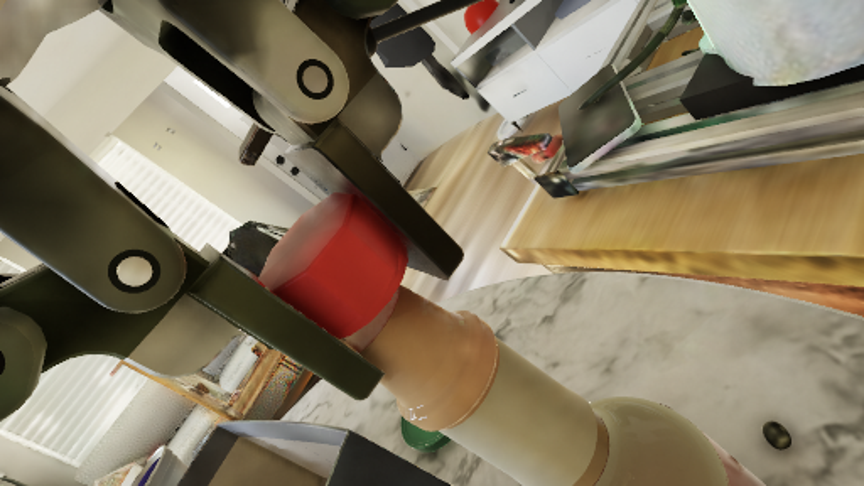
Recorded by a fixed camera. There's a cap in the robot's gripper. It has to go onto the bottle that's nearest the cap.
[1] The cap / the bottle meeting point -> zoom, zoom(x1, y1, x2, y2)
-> zoom(260, 210, 460, 410)
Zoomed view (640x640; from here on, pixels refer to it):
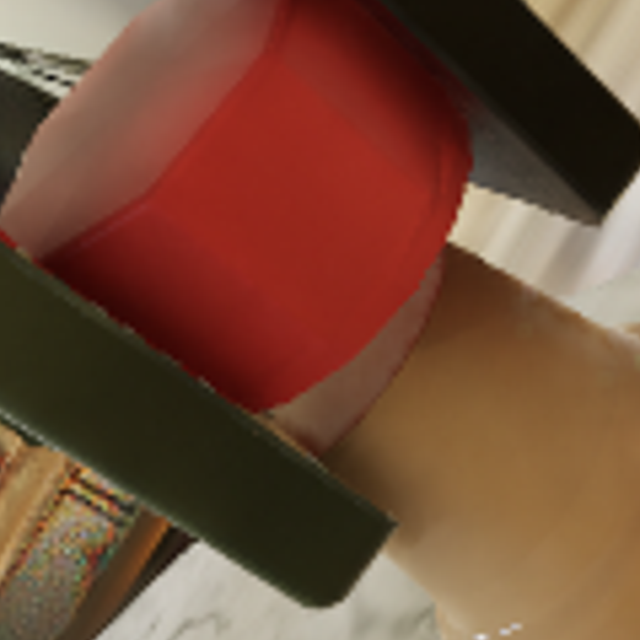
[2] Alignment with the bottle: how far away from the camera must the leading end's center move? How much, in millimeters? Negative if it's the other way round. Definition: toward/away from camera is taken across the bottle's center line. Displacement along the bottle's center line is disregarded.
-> 1.3
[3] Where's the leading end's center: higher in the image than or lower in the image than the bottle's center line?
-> higher
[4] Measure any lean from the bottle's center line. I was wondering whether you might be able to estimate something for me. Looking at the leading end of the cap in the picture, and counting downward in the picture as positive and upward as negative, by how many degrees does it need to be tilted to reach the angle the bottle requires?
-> -4°
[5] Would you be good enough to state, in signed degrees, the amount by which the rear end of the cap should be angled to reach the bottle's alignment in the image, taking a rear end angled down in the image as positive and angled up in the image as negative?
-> +4°
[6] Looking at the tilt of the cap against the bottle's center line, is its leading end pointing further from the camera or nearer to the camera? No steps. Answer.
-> further
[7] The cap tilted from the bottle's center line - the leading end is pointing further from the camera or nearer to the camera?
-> further
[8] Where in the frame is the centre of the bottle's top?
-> (353, 345)
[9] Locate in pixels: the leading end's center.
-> (323, 248)
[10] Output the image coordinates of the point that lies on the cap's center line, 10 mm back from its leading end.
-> (204, 149)
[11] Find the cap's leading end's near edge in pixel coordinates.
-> (405, 304)
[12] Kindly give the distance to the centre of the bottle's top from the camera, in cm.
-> 9.3 cm
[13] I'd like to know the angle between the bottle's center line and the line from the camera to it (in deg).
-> 71
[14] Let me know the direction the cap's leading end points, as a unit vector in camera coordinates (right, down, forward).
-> [0.61, 0.62, 0.49]
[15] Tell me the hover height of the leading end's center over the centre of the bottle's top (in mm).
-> 5.7
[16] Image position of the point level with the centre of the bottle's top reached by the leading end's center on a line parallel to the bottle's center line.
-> (394, 298)
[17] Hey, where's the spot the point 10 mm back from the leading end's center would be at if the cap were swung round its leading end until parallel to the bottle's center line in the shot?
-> (189, 154)
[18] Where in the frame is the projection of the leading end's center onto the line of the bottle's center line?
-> (281, 296)
